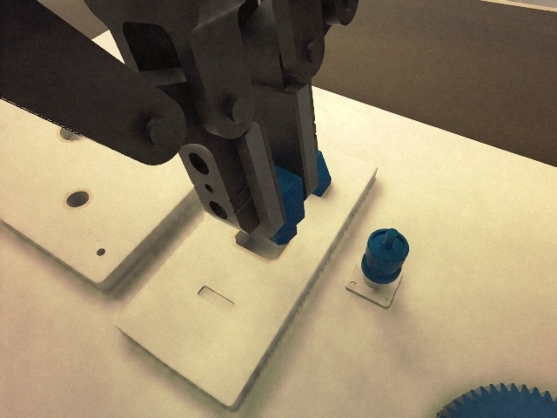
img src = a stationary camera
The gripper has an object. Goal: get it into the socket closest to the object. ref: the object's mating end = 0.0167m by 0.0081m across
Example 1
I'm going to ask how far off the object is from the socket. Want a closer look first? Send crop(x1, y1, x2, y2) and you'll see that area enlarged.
crop(210, 200, 350, 340)
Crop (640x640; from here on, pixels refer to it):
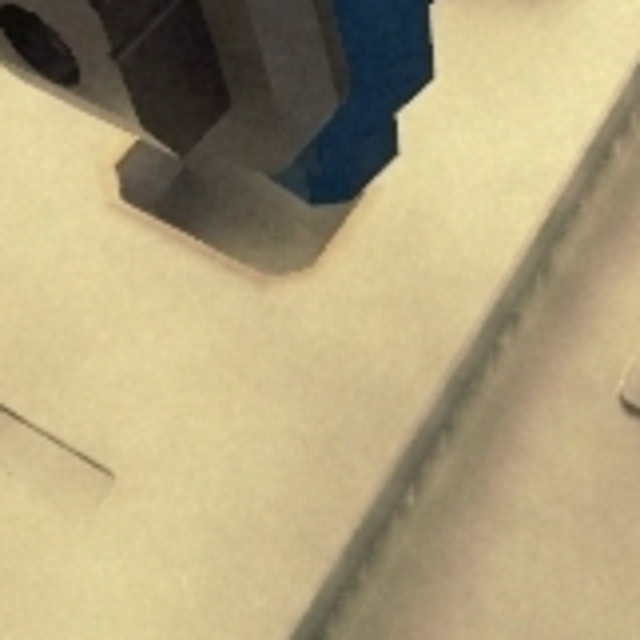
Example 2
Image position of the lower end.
(285, 134)
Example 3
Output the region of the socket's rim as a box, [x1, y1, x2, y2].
[117, 99, 363, 275]
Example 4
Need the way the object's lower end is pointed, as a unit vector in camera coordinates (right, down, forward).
[0.10, 0.67, 0.73]
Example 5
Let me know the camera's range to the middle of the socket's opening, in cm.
14.6 cm
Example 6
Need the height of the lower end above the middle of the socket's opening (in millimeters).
15.7
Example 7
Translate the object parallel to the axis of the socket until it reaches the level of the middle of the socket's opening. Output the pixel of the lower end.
(292, 239)
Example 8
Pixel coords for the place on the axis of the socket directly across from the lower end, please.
(219, 81)
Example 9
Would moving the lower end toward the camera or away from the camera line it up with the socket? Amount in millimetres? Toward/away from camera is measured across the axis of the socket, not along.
5.6 mm away
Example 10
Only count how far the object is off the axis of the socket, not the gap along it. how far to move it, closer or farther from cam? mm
farther, 5.6 mm
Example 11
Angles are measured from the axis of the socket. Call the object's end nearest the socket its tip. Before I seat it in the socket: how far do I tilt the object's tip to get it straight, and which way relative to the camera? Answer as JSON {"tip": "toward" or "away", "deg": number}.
{"tip": "away", "deg": 6}
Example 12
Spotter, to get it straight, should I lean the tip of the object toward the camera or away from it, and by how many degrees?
Away from the camera, 6°
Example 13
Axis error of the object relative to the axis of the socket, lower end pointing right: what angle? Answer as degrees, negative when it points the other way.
4
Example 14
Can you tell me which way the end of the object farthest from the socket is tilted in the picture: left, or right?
Left
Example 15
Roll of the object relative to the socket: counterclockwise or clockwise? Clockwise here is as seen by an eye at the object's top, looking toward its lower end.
Clockwise
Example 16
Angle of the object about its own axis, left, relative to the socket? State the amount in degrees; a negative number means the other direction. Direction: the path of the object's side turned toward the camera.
11
